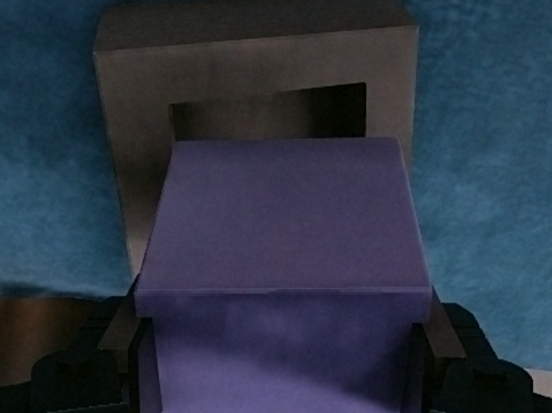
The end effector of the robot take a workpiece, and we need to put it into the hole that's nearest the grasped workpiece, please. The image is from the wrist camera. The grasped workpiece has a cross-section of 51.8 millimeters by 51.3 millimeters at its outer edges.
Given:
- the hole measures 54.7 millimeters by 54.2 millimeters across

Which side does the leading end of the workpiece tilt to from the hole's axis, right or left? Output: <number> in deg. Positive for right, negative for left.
+8
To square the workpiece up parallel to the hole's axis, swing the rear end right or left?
right
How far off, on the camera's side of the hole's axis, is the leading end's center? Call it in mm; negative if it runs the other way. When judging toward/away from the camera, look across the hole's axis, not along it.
+5.9
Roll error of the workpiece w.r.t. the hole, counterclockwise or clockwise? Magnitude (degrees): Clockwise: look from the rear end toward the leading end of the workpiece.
clockwise, 2°
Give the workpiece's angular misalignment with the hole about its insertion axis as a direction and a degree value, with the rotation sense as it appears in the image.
clockwise 2 deg
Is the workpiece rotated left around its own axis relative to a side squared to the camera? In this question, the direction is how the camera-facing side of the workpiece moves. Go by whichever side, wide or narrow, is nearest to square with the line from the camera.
yes
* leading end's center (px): (283, 229)
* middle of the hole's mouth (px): (269, 179)
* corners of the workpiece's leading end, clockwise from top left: (169, 135), (399, 136), (384, 311), (186, 308)
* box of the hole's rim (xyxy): [162, 82, 366, 266]
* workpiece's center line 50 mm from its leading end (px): (279, 387)
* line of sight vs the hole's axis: 32°
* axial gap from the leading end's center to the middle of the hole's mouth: 33.0 mm
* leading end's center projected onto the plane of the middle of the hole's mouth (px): (269, 160)
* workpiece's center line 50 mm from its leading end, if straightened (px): (316, 383)
